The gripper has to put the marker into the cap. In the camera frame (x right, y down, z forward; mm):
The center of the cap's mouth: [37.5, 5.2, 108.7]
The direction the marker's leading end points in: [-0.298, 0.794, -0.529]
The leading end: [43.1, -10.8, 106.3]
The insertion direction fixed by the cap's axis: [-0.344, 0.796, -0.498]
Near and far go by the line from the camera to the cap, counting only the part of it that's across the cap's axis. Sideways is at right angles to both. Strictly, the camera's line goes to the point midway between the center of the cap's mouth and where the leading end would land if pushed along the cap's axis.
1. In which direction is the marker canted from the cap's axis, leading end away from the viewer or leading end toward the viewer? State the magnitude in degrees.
Toward, 1°

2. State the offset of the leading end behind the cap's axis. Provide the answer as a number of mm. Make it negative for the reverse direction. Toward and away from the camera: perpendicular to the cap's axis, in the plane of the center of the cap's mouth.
-10

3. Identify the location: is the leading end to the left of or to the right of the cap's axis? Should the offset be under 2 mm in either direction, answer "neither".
Right

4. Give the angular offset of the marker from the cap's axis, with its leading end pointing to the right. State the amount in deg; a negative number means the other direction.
+3
